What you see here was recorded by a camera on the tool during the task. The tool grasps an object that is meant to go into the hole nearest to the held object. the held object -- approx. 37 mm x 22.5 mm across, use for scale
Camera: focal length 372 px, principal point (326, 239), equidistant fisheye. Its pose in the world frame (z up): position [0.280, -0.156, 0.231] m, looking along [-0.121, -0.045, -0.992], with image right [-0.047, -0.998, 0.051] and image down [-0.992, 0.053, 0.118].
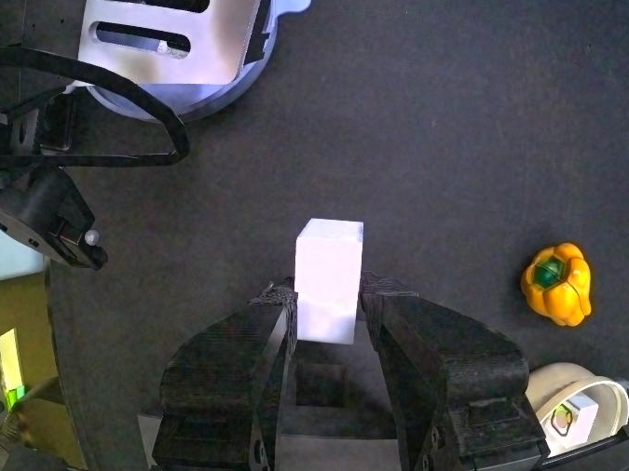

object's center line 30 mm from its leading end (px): (332, 251)
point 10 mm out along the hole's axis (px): (321, 362)
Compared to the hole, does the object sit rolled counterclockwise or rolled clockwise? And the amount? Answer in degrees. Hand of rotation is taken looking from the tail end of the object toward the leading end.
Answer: clockwise, 5 degrees
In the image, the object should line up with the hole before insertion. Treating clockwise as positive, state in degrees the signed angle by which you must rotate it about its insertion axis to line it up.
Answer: -5°
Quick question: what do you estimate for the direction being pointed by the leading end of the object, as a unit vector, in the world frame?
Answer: [-0.99, 0.10, -0.14]
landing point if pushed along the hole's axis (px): (324, 381)
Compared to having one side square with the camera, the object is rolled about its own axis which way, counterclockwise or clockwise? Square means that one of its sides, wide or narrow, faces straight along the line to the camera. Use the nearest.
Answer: clockwise
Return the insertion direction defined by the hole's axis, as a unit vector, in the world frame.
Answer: [-1.00, 0.10, 0.00]
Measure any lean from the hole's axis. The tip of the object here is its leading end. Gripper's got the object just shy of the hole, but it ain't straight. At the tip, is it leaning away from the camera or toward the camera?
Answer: Away
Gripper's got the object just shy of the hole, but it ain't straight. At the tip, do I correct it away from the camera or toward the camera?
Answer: Toward
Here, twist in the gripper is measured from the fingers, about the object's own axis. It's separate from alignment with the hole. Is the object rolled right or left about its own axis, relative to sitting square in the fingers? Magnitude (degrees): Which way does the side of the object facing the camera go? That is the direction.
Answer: left, 8 degrees
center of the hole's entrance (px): (320, 383)
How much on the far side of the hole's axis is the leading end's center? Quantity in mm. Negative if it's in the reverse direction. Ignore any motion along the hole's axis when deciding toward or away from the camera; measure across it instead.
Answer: 2.0
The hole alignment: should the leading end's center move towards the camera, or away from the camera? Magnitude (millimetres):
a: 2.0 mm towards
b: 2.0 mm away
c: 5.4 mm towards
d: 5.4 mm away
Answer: a
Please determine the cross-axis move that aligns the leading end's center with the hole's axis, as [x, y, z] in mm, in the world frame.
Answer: [0.2, 1.7, 1.9]
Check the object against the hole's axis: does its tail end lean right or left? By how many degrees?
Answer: right, 1 degree
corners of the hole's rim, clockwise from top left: (296, 362), (346, 365), (351, 407), (288, 404)
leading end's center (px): (327, 321)
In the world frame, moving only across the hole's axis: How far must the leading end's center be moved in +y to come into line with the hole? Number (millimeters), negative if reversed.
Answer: 1.7
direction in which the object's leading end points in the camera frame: [-0.06, 0.97, 0.25]
